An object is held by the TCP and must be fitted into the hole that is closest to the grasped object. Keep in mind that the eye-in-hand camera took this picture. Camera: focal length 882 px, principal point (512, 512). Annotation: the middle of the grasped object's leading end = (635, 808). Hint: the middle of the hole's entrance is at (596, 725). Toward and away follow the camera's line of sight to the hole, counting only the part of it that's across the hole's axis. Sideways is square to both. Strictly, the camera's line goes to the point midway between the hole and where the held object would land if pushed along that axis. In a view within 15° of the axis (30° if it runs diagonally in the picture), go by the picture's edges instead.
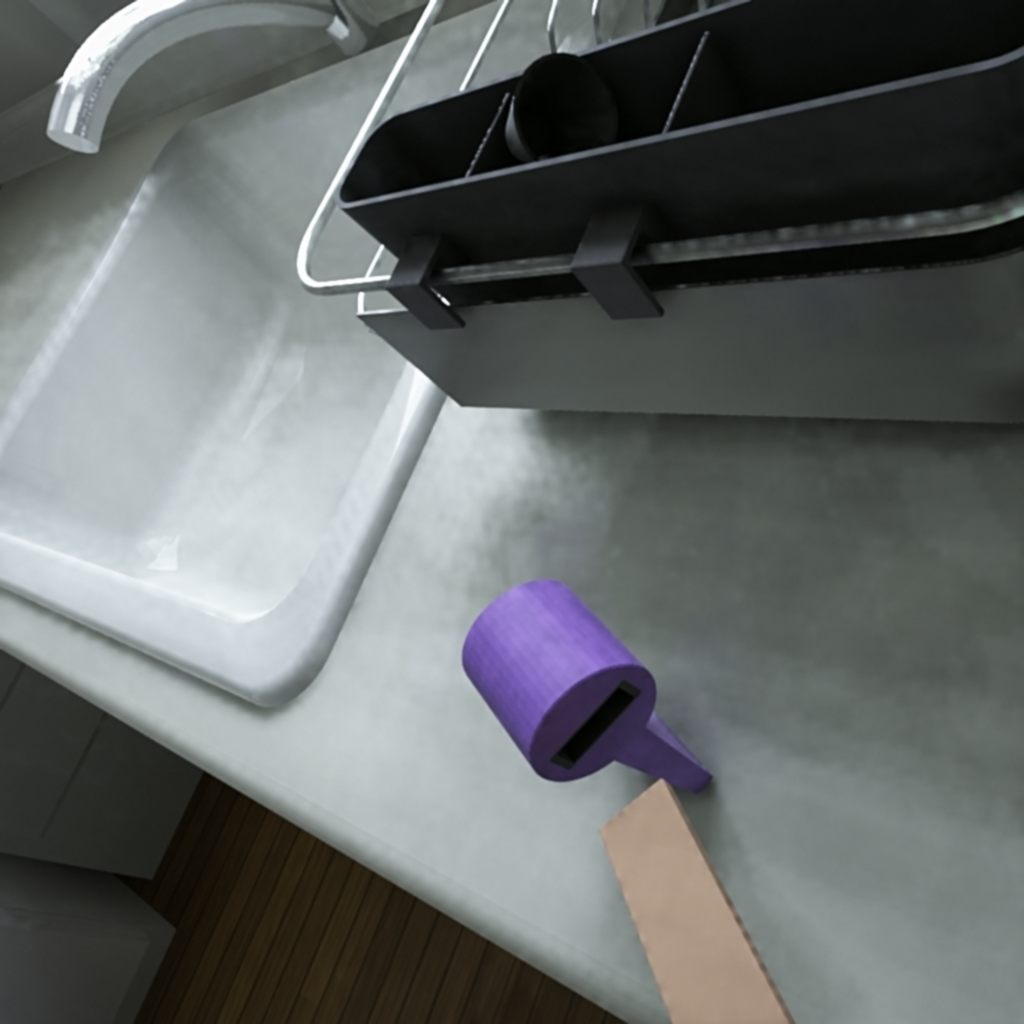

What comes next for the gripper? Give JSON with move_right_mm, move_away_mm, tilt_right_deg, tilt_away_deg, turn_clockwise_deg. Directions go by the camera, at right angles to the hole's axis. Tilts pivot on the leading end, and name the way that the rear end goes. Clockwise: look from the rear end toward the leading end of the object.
{"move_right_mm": 5.9, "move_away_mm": 4.0, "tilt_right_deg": 10, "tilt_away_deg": 21, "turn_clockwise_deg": -4}
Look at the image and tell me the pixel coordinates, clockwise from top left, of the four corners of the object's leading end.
(597, 829), (661, 777), (672, 787), (609, 839)
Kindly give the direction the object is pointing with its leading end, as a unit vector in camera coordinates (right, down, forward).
[-0.17, -0.36, 0.92]
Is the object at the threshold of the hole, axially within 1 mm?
no
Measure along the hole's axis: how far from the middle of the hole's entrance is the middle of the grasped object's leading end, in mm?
29.2 mm
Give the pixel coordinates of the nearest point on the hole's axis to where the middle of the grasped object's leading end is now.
(656, 799)
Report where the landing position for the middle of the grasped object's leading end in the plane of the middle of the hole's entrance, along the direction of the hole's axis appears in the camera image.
(575, 733)
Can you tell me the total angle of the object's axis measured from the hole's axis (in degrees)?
23 deg
